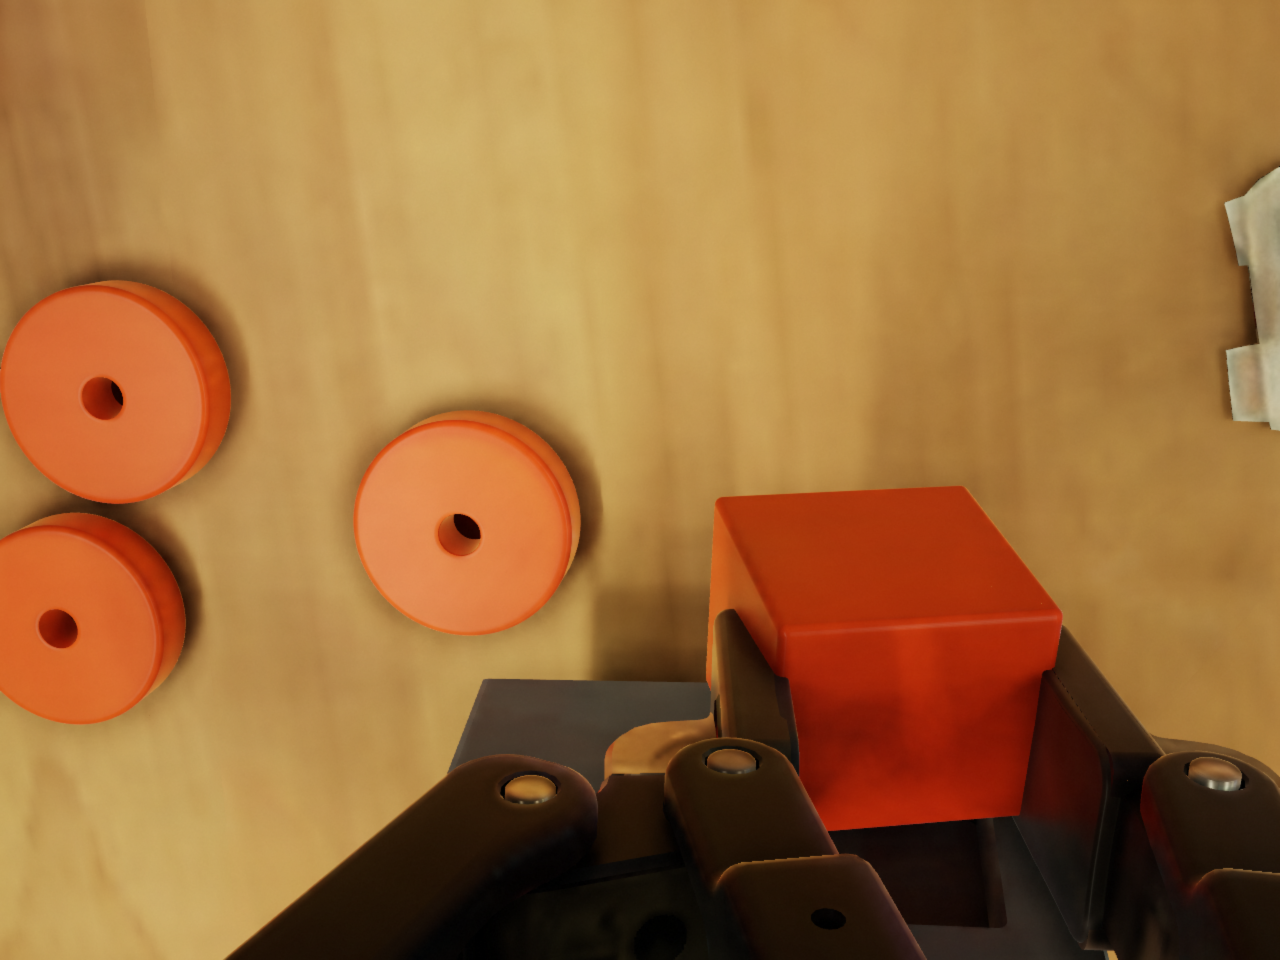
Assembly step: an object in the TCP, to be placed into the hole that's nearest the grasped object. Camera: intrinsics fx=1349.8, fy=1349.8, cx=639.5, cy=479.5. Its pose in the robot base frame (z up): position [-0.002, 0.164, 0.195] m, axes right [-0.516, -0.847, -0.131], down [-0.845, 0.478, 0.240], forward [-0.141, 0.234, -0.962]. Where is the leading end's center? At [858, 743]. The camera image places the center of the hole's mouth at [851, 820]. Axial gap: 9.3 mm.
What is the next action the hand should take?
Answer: Swing the object's tail end 5° left, pivoting on its leading end. Roll it 15° clockwise, as seen from its tail end. Move the object 0.0039 m toward the camera. Then slide it straight in.
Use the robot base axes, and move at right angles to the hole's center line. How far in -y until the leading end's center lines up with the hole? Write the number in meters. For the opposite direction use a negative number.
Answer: -0.0012
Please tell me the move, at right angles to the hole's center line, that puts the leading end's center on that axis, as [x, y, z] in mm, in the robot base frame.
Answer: [-0.3, 1.2, 3.8]
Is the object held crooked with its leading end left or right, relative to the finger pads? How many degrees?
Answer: 0°
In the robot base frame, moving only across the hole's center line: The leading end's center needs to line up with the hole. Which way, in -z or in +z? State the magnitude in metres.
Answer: +z, 0.0038 m
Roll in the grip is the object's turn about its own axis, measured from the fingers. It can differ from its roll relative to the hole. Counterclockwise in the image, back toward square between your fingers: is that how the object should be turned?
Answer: No
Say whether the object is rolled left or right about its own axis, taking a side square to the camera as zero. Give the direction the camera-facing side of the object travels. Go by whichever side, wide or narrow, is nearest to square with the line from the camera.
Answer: Right
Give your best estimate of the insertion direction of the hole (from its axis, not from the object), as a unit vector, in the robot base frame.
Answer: [-0.85, 0.48, -0.21]
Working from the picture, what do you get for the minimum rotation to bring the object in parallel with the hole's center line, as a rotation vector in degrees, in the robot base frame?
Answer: [-1, 0, 4]
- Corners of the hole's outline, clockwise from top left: [719, 732], [980, 738], [1013, 928], [700, 915]
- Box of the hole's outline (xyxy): [700, 732, 1013, 928]
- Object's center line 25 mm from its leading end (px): [877, 572]
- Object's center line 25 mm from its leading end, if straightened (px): [861, 573]
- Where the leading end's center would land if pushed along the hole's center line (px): [857, 800]
